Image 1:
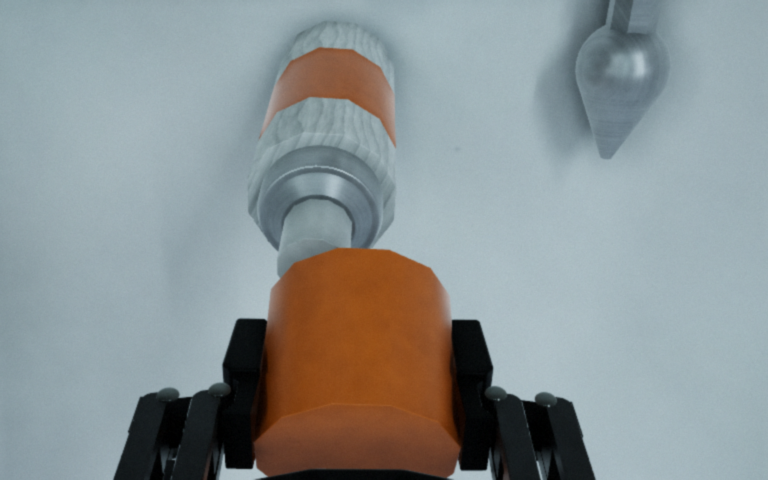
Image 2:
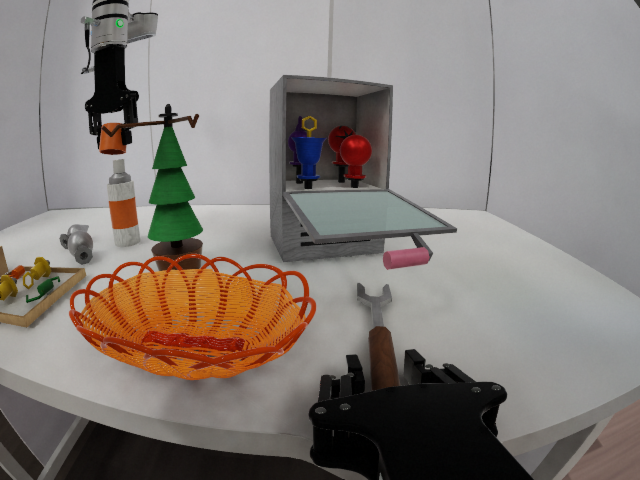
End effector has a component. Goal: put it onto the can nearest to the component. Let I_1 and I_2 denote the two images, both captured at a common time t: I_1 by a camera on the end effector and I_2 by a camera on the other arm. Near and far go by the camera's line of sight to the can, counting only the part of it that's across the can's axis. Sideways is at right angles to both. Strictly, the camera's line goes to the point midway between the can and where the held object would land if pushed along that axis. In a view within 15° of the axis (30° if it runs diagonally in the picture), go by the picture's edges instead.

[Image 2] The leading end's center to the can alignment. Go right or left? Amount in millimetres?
Right, 8.5 mm

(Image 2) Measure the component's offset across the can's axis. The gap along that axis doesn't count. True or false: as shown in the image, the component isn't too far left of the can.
False

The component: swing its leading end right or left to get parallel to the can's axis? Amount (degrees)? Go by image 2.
Right, 8°

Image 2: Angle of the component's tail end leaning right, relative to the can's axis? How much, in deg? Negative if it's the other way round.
8

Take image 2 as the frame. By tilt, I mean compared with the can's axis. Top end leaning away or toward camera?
away

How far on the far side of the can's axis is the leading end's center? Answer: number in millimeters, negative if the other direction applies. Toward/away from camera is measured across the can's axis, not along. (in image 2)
8.7

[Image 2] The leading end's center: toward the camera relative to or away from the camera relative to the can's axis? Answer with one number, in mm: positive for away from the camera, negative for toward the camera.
8.7
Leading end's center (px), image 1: [359, 306]
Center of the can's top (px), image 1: [313, 269]
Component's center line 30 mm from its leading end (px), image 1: [357, 416]
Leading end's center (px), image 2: [112, 152]
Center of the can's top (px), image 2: [118, 159]
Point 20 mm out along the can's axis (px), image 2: [117, 146]
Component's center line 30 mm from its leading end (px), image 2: [114, 132]
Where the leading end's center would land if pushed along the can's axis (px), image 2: [113, 160]
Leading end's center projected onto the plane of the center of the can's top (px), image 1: [361, 276]

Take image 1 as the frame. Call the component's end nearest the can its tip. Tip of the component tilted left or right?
Left

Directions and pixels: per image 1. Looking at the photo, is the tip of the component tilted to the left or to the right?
To the left.
